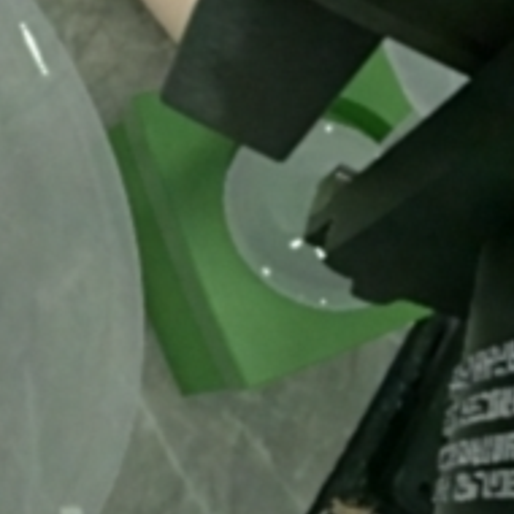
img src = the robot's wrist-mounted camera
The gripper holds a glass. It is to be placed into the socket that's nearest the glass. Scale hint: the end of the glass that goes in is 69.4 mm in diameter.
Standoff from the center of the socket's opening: 8.2 mm
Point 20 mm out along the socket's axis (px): (349, 174)

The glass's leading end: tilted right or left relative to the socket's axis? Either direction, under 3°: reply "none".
none
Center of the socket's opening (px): (329, 188)
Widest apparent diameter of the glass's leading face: 207 px
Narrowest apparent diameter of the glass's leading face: 172 px
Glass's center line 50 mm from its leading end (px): (385, 156)
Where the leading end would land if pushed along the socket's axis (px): (316, 218)
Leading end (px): (323, 213)
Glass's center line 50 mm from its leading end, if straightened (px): (380, 178)

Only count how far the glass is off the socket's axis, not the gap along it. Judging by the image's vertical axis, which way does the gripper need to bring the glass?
Up

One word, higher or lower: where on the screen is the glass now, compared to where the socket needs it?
lower
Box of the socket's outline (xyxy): [227, 92, 424, 287]

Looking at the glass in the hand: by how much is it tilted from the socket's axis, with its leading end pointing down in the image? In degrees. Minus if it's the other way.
8.4

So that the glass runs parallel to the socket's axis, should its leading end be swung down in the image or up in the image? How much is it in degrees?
Up, 8.4°
